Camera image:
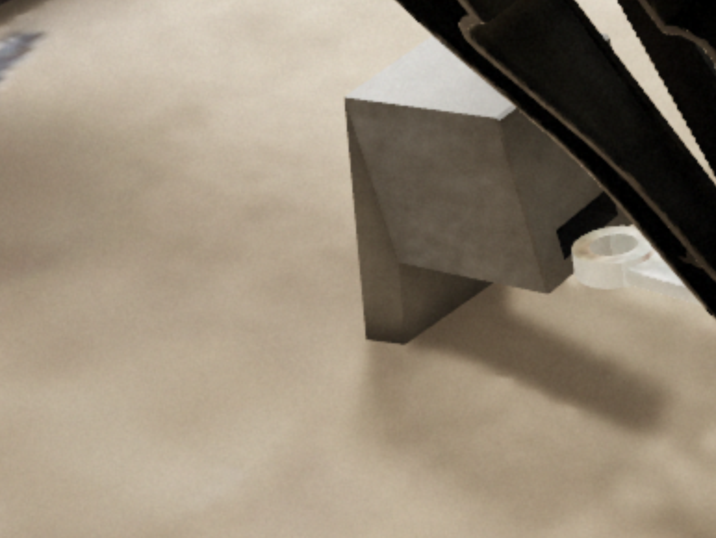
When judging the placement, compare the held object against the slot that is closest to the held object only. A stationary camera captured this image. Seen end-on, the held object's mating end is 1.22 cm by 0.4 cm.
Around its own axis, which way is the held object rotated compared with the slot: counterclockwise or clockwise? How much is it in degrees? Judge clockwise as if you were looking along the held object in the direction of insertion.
Clockwise, 7 degrees
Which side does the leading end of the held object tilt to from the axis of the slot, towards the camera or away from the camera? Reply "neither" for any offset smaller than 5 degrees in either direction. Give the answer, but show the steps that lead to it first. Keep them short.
Leading end at (583, 248)
10 mm back along its center line: (635, 262)
If it were straight, that would be at (635, 258)
The difference has a component of 0.5 px away from the camera
At about 4.29 px/mm, that's 0.5 / 4.29 = 0.1 mm
Its back end leans asin(0.1 / 10) = 1° that way, so its leading end points towards the camera
So: neither
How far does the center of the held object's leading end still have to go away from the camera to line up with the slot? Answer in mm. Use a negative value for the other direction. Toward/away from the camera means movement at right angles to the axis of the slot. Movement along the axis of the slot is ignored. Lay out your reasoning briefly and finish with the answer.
Leading end at (583, 248), slot at (587, 222)
Gap along the axis ≈ 3.7 mm
Pushed straight in, it lands at (564, 244)
Its miss has a component of 18.7 px towards the camera
Scale that way ≈ 4.28 px/mm
Offset = 18.7 / 4.28 = 4.4 mm
So: 4.4
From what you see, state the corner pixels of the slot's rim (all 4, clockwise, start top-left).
(556, 230), (610, 185), (618, 214), (564, 259)
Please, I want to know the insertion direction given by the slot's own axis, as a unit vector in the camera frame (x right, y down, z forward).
[-0.71, -0.14, 0.69]
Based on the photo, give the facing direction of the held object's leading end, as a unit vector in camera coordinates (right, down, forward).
[-0.71, -0.20, 0.68]
